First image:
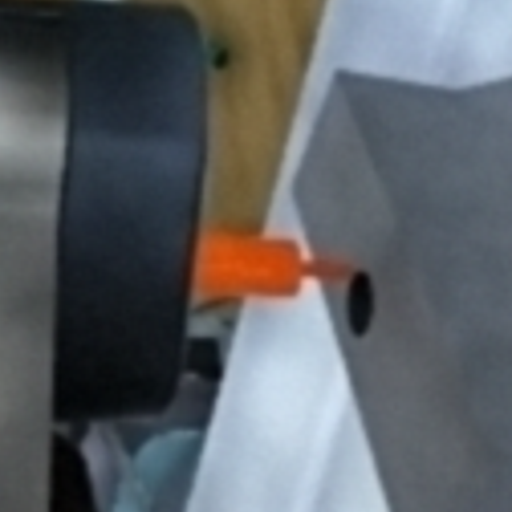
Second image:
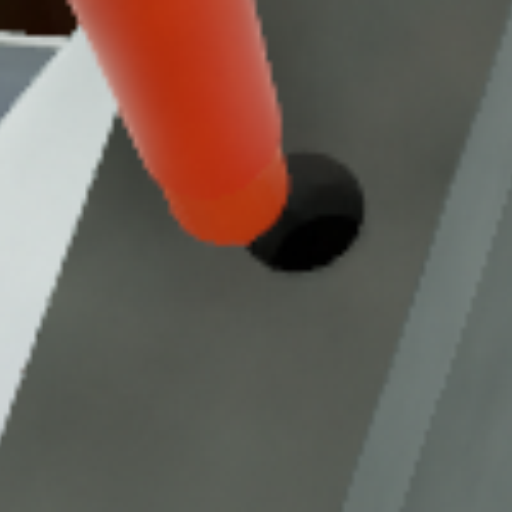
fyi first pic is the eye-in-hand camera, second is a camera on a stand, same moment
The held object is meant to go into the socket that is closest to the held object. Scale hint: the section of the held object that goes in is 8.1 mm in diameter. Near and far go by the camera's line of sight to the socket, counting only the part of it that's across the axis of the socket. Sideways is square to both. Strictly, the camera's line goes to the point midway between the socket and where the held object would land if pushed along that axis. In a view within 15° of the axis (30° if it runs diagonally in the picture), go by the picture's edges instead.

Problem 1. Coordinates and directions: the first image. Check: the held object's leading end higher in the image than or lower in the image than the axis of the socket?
Higher
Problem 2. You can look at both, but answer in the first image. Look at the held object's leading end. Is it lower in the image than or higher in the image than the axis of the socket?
Higher
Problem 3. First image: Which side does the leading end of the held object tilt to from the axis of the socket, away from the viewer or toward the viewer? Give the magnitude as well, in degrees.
Toward, 1 deg
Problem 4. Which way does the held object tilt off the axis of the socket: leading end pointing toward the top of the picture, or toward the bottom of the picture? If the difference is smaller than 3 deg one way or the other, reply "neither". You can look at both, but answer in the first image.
Up
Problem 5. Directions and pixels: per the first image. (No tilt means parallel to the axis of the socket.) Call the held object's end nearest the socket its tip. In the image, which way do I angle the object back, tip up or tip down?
Tip down
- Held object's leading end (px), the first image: (353, 271)
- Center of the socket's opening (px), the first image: (359, 303)
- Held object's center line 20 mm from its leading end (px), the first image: (225, 264)
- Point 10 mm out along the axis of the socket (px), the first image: (296, 294)
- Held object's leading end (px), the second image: (243, 233)
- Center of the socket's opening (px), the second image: (299, 211)
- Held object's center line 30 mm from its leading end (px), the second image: (186, 67)
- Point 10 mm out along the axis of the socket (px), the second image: (275, 164)
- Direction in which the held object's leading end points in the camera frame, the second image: [0.29, 0.23, 0.93]
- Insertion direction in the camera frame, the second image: [0.36, 0.23, 0.90]
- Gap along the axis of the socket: 0.0012 m
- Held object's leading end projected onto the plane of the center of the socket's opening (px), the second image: (246, 239)
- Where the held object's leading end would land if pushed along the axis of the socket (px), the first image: (361, 273)
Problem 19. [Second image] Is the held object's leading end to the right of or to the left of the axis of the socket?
Left
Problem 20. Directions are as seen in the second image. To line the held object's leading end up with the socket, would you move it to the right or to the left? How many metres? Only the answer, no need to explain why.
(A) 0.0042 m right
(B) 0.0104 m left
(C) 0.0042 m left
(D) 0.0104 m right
A
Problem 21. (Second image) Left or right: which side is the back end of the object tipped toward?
Right
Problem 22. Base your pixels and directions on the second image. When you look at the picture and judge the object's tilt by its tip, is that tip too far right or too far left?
The tip is too far left.
